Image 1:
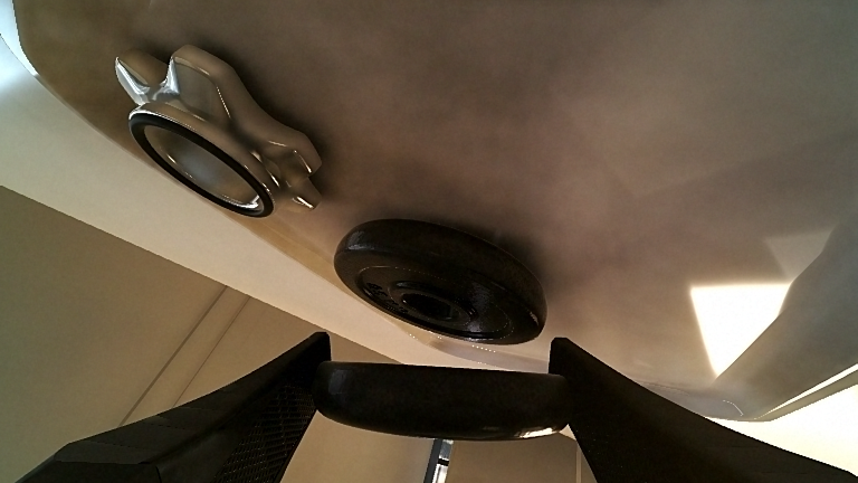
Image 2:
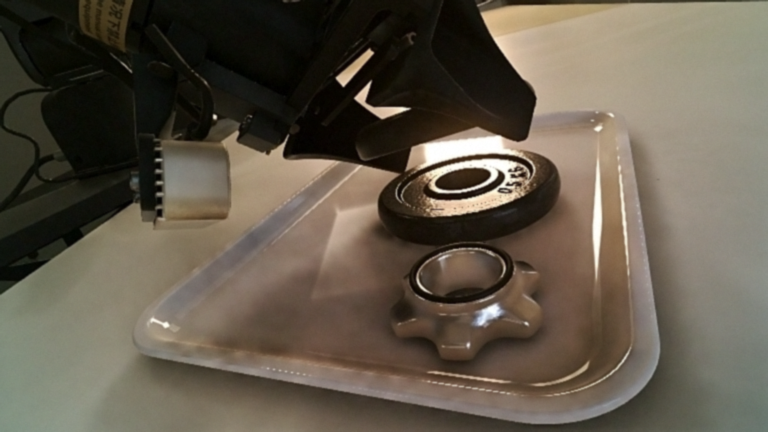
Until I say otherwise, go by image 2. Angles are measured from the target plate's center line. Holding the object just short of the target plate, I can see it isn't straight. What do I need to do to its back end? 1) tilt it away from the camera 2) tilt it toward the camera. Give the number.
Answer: 2
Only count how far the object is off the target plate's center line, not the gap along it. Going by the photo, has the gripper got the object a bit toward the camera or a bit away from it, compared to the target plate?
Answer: A bit away from the camera, 11.2 mm.
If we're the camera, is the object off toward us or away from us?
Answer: away from us
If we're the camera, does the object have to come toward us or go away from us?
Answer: toward us
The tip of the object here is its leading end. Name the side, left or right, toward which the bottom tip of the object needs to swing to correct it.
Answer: left
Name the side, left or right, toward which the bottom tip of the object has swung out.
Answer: right
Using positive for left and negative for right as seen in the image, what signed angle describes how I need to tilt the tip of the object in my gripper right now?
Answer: 5.4°
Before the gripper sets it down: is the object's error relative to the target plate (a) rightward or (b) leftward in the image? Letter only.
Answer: b
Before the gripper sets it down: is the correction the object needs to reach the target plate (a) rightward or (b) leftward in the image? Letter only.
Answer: a
